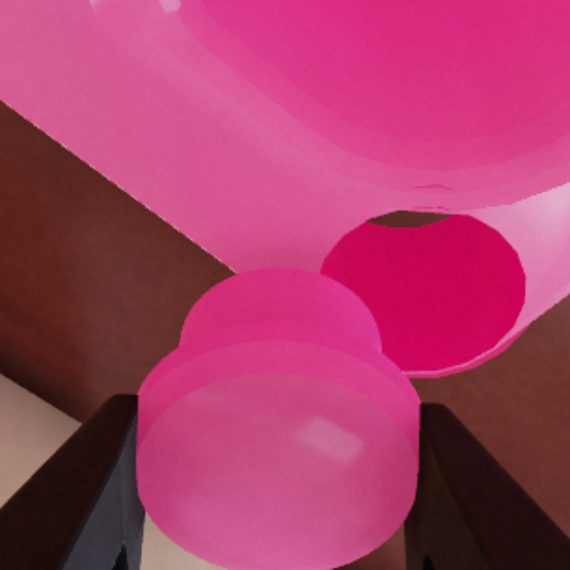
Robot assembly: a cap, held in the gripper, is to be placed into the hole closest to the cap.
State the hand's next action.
Shift the cap 16 mm right. Then guide it straight in.
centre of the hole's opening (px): [420, 292]
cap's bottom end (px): [280, 349]
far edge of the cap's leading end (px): [286, 424]
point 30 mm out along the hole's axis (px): [442, 483]
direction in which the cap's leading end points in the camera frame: [0.02, -0.56, 0.83]
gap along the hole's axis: 9 mm
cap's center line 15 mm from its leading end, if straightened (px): [276, 446]
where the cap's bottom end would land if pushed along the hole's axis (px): [282, 299]
